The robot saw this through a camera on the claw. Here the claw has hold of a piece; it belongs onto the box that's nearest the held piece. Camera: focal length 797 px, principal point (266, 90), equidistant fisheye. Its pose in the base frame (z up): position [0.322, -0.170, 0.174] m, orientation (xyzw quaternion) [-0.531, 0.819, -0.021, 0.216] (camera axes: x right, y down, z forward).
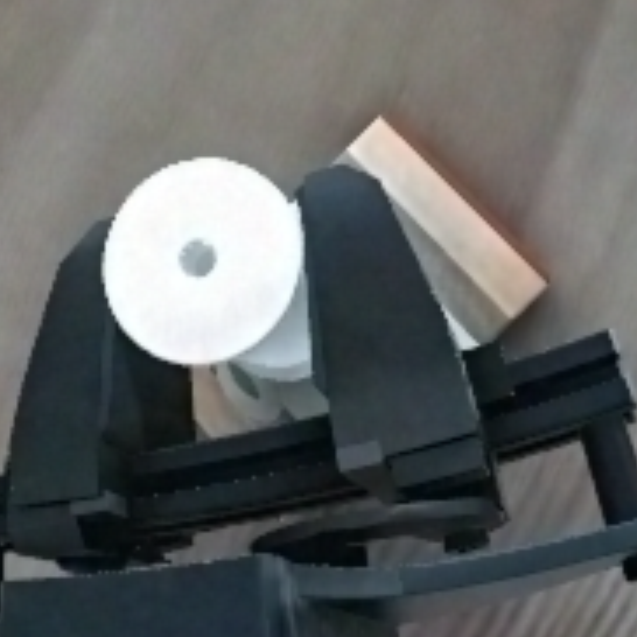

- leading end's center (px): (286, 304)
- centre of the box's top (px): (333, 321)
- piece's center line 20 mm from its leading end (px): (256, 289)
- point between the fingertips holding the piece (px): (233, 233)
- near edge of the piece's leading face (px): (361, 305)
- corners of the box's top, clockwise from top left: (137, 349), (384, 108), (555, 277), (278, 524)
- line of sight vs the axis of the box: 15°
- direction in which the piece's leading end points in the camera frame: [0.28, 0.38, 0.88]
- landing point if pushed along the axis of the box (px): (292, 304)
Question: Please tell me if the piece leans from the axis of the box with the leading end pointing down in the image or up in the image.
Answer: down
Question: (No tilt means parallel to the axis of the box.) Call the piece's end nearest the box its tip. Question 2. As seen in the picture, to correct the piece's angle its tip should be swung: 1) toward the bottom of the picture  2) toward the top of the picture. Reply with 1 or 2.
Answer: 2
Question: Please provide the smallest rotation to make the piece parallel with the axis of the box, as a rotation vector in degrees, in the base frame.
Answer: [-5, -5, 0]
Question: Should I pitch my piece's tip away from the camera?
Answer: No.
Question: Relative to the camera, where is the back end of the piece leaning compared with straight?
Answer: Toward the camera
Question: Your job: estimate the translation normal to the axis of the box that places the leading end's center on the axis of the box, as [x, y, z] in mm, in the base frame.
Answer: [-6.3, -6.8, 0.0]
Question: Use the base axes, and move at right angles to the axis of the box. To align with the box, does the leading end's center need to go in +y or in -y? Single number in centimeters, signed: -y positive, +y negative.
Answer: 0.68
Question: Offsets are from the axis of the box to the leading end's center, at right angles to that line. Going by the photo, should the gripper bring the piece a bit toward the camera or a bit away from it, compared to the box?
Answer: A bit toward the camera, 8.6 mm.
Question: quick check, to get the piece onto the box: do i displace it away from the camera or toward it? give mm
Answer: toward the camera, 8.6 mm
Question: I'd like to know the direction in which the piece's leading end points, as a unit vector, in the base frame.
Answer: [-0.09, 0.09, -0.99]
